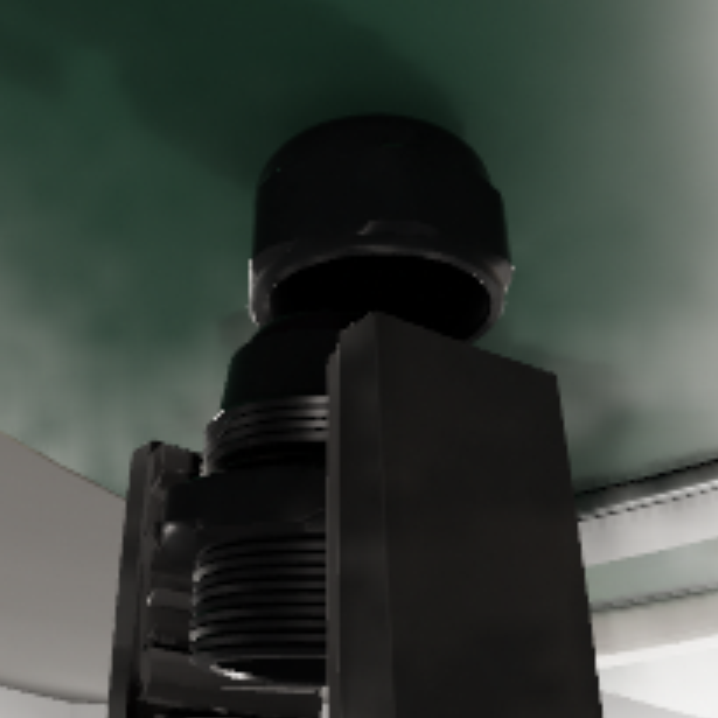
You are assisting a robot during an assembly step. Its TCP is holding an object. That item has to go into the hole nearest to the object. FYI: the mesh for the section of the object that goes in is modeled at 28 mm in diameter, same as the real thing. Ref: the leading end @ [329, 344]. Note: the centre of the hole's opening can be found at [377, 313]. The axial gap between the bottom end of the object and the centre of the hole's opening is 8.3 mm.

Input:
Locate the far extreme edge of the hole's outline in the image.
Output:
[376, 361]
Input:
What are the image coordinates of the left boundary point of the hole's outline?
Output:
[266, 315]
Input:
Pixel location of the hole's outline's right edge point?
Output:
[488, 310]
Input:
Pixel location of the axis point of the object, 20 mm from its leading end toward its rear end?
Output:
[327, 479]
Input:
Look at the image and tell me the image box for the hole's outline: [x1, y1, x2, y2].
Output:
[267, 255, 488, 361]
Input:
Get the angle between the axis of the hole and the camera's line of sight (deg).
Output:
61
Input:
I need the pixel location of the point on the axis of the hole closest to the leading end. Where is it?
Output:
[379, 363]
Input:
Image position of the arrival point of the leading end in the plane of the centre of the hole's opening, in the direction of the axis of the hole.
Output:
[329, 292]
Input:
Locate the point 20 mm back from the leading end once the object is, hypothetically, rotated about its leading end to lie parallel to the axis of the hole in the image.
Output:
[331, 479]
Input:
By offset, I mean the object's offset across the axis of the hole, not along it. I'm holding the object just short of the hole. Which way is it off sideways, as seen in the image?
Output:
Left.
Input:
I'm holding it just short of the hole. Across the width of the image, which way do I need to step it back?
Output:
To the right.
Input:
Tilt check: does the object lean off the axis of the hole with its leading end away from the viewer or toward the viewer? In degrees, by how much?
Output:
0°
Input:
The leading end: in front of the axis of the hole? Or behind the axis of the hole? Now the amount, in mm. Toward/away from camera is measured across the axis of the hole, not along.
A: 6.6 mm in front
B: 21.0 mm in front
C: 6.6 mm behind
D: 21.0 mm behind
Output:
A
